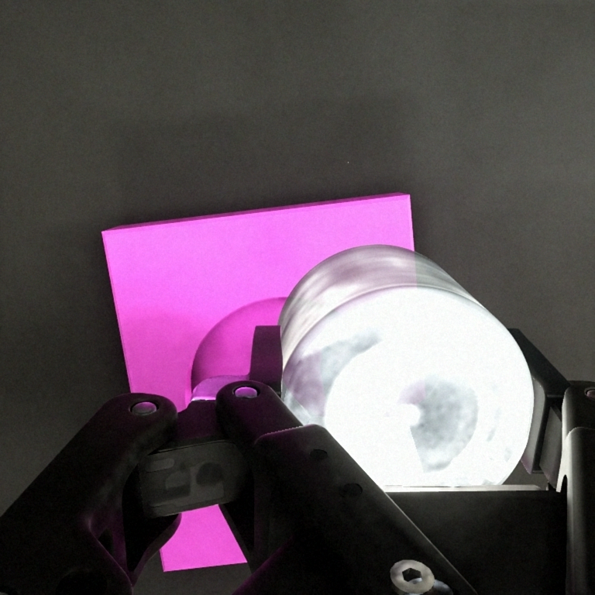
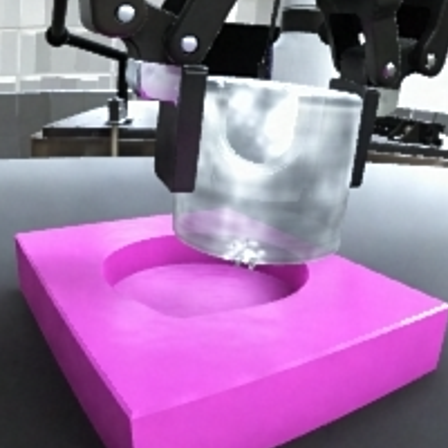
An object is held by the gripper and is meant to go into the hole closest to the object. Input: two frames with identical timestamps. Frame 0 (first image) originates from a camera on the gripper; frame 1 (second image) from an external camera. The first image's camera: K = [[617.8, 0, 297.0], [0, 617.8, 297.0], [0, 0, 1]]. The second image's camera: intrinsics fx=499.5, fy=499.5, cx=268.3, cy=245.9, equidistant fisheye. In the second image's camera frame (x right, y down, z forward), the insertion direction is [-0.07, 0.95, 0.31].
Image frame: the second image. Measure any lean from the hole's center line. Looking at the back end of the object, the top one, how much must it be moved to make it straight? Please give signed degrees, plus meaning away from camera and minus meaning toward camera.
+3°
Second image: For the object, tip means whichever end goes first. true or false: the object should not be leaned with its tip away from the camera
true
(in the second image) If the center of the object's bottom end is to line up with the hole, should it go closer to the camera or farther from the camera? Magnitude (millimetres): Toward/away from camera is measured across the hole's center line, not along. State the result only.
28.0 mm closer
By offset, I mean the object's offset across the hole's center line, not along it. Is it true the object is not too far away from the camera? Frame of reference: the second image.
No
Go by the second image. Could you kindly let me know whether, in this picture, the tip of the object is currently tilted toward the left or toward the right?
The tip is tilted toward the left.
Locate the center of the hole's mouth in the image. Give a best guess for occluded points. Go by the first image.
(279, 400)
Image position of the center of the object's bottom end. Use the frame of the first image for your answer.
(368, 347)
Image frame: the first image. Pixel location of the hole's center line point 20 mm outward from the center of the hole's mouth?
(278, 426)
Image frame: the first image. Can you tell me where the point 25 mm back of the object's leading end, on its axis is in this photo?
(381, 380)
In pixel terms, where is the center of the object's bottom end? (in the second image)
(255, 232)
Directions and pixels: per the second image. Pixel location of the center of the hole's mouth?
(203, 267)
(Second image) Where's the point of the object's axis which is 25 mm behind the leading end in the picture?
(263, 161)
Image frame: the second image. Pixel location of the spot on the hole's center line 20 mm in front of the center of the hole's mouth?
(205, 200)
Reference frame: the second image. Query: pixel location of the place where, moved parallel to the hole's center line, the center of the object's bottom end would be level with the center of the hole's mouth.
(254, 240)
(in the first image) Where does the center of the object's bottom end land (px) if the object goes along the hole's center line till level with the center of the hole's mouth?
(367, 344)
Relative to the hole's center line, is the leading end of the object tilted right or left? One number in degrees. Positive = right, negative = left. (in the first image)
-1
